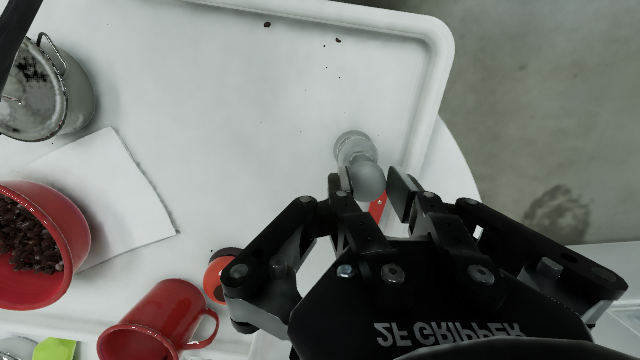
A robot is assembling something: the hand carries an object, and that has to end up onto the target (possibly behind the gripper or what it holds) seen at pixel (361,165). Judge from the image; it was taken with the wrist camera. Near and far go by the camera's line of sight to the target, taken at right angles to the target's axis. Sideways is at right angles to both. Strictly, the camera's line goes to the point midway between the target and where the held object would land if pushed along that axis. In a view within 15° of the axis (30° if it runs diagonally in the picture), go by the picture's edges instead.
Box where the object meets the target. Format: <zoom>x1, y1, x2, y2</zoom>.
<zoom>290, 120, 390, 220</zoom>
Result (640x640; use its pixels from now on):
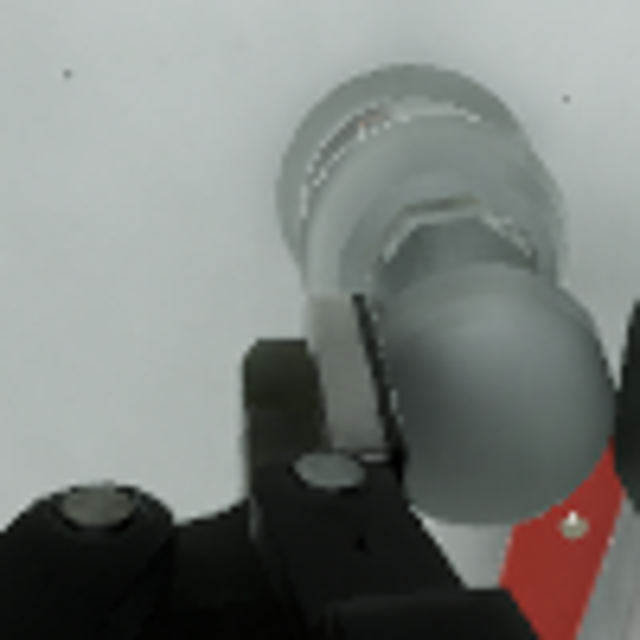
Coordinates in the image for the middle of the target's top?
(454, 292)
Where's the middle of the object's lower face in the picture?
(476, 389)
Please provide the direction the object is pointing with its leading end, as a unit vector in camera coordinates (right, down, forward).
[-0.02, -0.39, 0.92]
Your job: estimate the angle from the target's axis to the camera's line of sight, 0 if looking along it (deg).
16
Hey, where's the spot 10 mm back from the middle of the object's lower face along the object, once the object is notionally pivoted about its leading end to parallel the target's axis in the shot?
(488, 417)
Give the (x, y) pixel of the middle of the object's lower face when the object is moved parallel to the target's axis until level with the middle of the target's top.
(444, 317)
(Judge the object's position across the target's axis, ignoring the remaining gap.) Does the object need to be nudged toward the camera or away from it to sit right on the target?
Toward it
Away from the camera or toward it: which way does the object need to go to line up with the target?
toward
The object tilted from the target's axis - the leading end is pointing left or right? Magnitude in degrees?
0 deg
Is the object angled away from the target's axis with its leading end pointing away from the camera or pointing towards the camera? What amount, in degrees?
6 deg towards
